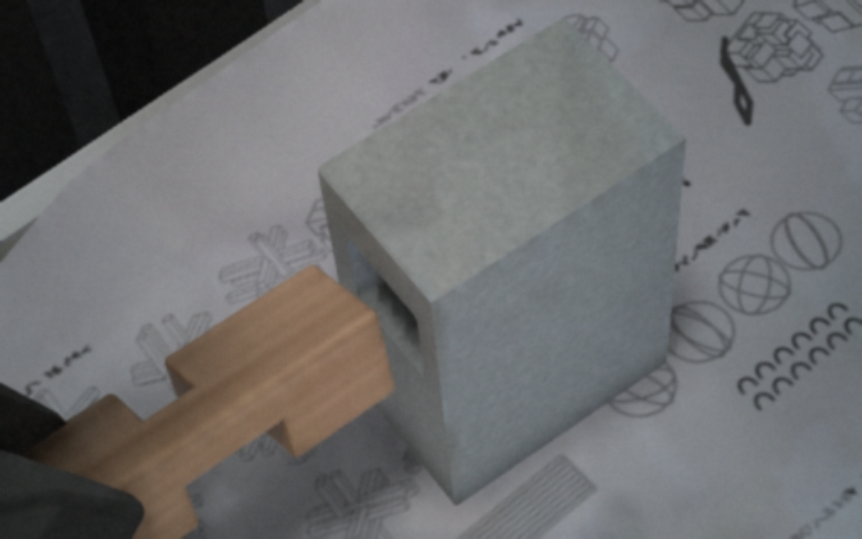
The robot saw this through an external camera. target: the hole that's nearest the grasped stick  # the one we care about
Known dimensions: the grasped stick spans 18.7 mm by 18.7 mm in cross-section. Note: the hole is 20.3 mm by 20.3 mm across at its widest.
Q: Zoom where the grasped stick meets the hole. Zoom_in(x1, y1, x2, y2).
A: zoom_in(10, 29, 520, 539)
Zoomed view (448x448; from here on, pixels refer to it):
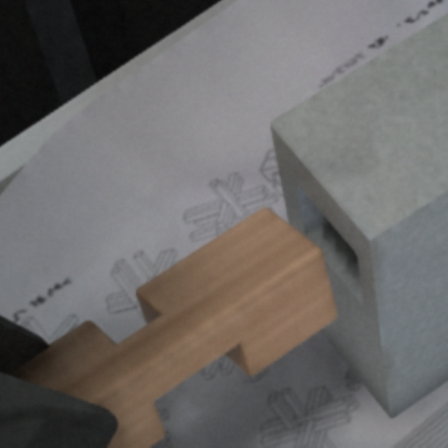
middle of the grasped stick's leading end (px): [303, 260]
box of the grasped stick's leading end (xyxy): [265, 202, 341, 318]
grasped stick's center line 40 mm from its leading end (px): [130, 375]
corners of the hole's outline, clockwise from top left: [295, 181], [357, 254], [364, 307], [305, 237]
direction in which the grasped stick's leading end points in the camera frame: [0.77, -0.51, 0.39]
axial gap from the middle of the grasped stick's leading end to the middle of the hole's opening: 6.5 mm
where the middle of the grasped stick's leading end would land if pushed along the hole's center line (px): [331, 243]

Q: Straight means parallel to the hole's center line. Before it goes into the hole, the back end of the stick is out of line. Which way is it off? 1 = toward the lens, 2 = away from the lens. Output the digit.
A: 1

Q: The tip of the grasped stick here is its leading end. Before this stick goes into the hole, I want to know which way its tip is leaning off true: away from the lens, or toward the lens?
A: Away from the lens

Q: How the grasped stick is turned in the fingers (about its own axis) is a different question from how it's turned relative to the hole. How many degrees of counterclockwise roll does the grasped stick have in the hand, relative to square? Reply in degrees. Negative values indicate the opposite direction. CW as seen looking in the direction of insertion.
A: 15

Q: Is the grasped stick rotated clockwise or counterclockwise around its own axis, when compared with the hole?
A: counterclockwise

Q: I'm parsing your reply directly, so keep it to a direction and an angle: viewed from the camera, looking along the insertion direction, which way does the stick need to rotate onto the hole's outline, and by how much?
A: clockwise 16°
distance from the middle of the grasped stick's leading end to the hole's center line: 1.7 mm
